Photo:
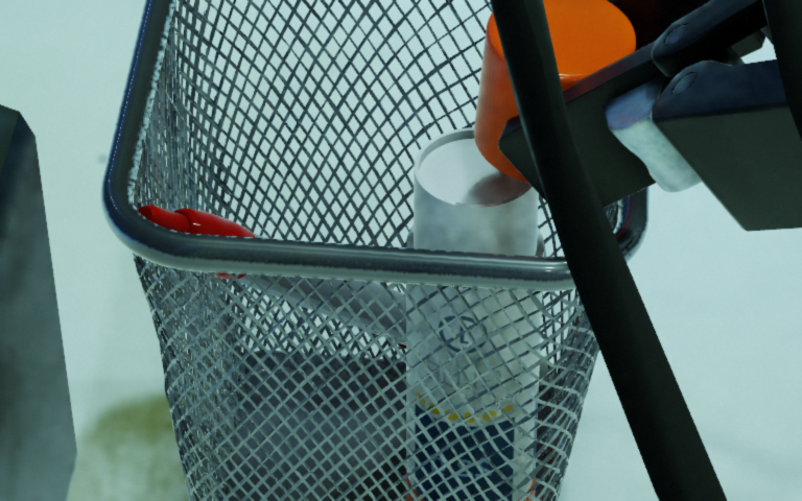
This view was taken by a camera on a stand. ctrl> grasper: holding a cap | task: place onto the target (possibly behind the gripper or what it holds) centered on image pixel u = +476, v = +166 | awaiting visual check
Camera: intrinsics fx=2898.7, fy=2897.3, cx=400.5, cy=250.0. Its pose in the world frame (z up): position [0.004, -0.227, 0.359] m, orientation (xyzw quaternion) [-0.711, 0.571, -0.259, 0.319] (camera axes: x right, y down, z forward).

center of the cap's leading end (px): [547, 138]
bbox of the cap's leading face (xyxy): [474, 90, 621, 187]
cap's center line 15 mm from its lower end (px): [555, 74]
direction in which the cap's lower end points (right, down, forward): [-0.07, 0.73, 0.68]
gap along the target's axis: 0.0132 m
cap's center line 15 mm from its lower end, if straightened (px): [550, 73]
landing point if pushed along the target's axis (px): [544, 192]
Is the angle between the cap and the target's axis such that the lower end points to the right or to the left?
left
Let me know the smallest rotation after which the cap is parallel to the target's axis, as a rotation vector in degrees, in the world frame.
[-4, 1, 0]
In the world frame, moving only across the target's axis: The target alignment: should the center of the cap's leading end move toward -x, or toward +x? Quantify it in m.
+x, 0.0047 m
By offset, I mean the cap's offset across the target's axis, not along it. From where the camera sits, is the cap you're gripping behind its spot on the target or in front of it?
In front
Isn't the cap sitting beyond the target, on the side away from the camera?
No
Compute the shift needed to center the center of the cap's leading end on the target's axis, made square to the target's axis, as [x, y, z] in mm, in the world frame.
[4.7, 13.9, 0.0]
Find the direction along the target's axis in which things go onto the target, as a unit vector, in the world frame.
[0.00, 0.00, -1.00]
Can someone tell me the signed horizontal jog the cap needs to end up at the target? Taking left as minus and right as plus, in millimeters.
-13.0 mm
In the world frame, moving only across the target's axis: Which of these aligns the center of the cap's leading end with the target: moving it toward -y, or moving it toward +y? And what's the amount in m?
+y, 0.0139 m
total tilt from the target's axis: 4°
